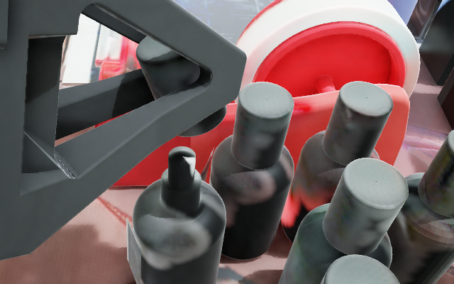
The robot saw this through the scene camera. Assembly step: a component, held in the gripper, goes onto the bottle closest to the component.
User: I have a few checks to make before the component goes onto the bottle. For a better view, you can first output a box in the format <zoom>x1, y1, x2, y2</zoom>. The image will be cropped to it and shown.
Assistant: <zoom>100, 0, 280, 180</zoom>
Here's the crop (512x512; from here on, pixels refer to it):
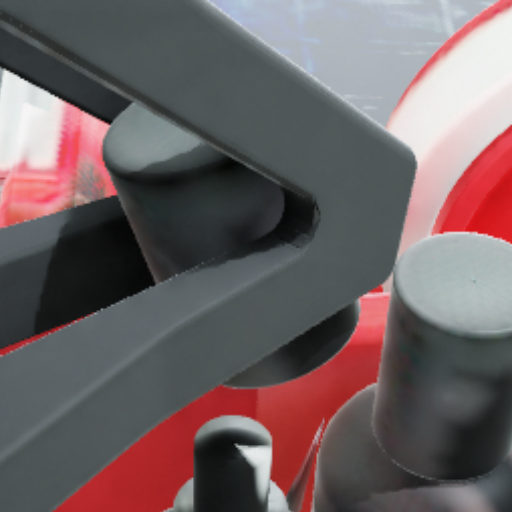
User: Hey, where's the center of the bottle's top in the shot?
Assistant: [233, 443]
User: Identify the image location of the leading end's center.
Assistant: [274, 329]
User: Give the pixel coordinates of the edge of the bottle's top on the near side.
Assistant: [231, 473]
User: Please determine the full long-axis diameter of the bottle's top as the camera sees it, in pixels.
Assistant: 80 px
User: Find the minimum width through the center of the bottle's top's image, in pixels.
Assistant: 58 px
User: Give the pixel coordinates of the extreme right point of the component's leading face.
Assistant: [362, 311]
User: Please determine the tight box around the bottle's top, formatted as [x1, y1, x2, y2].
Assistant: [193, 414, 272, 473]
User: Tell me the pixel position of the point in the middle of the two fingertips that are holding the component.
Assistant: [333, 197]
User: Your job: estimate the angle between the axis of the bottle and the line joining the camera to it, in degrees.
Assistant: 43 degrees
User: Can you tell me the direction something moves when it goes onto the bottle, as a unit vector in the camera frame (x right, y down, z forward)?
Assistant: [-0.09, 0.70, 0.71]
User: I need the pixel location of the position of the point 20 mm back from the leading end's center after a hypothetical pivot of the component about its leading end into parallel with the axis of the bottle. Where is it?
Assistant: [283, 187]
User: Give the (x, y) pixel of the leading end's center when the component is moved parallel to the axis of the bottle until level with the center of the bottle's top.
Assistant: [270, 388]
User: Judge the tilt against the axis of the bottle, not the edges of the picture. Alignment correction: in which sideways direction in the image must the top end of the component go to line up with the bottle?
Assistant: Right
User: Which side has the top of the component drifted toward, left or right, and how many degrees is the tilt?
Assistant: Left, 19°
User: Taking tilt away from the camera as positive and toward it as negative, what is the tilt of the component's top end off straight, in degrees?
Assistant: +4°
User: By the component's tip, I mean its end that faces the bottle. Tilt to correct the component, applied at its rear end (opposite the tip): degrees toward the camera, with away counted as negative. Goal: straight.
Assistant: 4°
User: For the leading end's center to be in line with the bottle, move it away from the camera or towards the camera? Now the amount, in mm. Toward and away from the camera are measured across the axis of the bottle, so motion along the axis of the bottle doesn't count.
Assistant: Towards, 9.3 mm
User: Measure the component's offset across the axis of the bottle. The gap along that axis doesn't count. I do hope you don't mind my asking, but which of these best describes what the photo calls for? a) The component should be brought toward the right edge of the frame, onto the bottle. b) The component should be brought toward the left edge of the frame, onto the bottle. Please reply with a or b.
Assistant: b
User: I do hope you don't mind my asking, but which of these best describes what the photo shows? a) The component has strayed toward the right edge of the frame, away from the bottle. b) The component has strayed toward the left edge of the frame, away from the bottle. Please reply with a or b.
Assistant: a
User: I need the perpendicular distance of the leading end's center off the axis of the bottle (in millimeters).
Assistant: 10.1 mm
